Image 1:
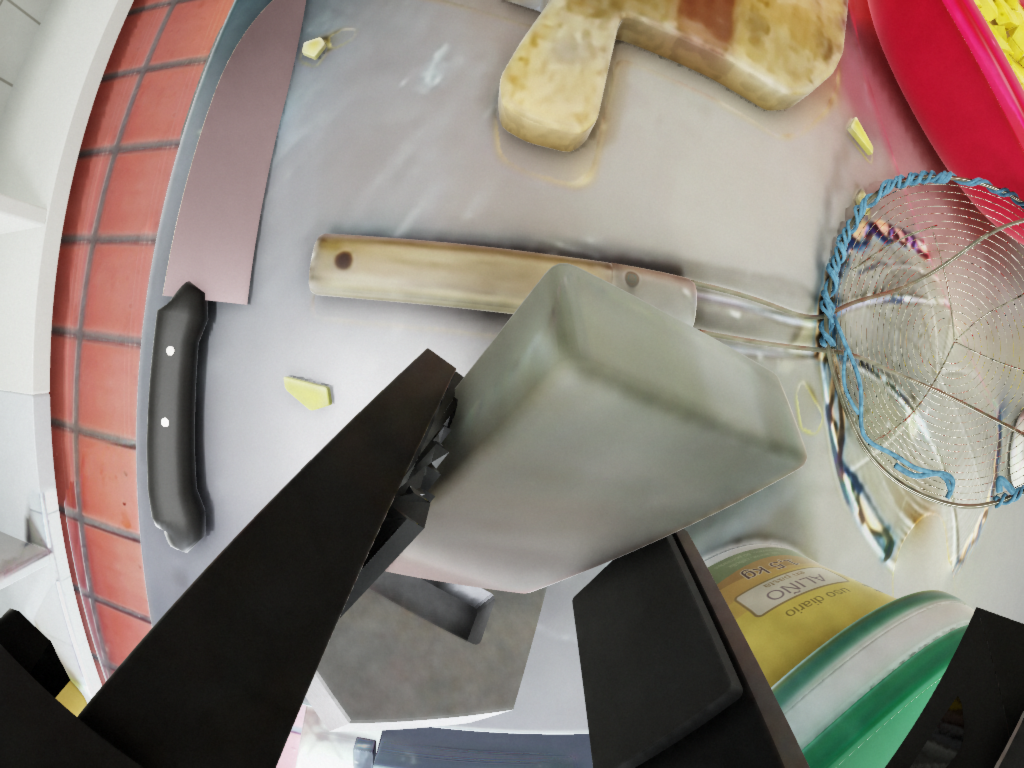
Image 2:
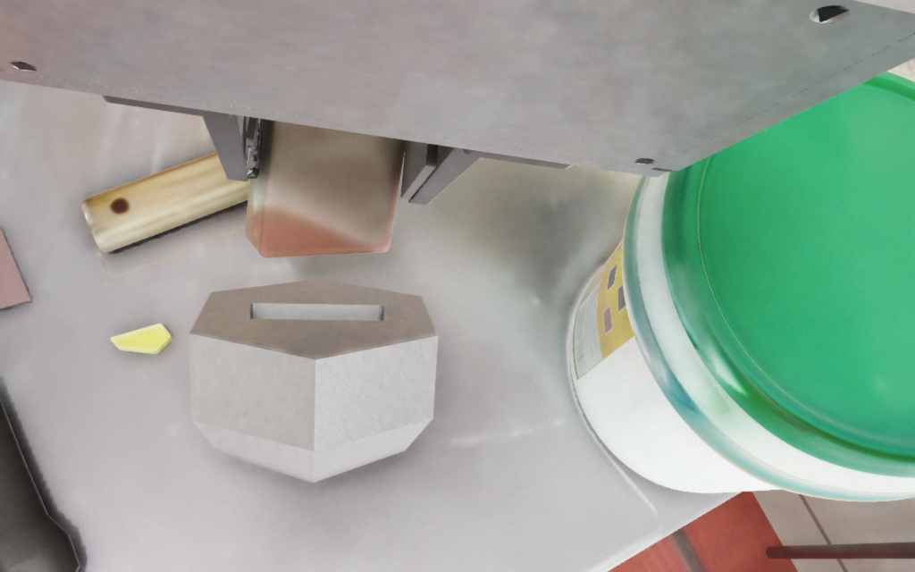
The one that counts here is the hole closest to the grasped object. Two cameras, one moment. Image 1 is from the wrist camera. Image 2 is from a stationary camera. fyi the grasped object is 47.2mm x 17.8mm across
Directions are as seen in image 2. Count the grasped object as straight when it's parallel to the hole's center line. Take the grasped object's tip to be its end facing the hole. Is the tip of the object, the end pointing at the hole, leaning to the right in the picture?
No
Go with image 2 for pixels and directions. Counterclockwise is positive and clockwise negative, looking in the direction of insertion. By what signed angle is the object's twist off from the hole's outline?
+22.2°
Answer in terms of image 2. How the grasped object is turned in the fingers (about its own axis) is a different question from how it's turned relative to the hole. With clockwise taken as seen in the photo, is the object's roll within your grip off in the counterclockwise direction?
Yes
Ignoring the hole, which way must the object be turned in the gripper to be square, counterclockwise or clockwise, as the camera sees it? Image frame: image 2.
It must be turned clockwise in the gripper.
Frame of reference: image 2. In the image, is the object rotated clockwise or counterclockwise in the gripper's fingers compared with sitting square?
counterclockwise
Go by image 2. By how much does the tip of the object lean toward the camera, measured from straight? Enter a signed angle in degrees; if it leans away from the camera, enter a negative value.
-8.9°
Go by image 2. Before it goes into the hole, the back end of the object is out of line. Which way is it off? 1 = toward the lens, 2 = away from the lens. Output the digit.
1
